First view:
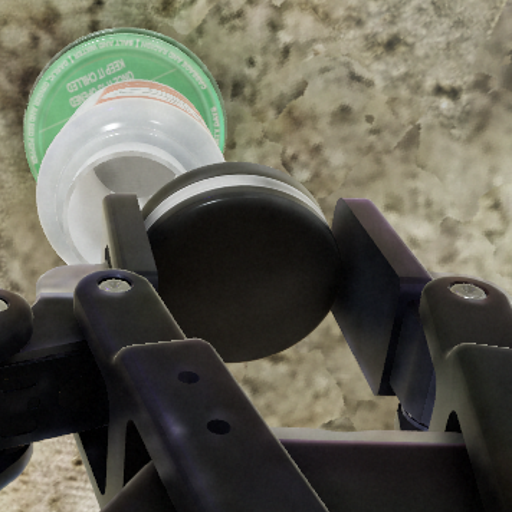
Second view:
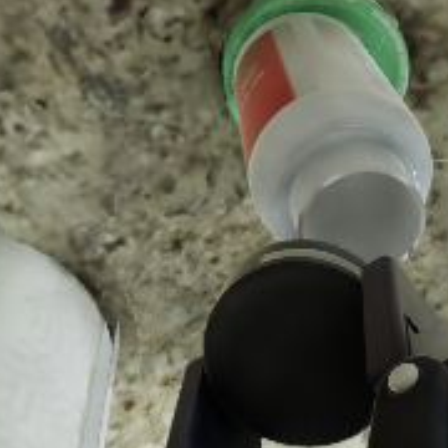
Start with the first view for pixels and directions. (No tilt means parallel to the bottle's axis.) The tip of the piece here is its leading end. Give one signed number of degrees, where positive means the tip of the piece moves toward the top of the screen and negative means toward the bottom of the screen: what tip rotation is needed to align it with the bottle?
-18
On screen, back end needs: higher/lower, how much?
Higher, 18°
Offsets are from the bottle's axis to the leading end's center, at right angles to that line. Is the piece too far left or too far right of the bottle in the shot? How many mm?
Right, 19.9 mm
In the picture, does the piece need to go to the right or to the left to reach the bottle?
It needs to go to the left.
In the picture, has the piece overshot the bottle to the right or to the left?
It has overshot to the right.
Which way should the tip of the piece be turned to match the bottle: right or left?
Right
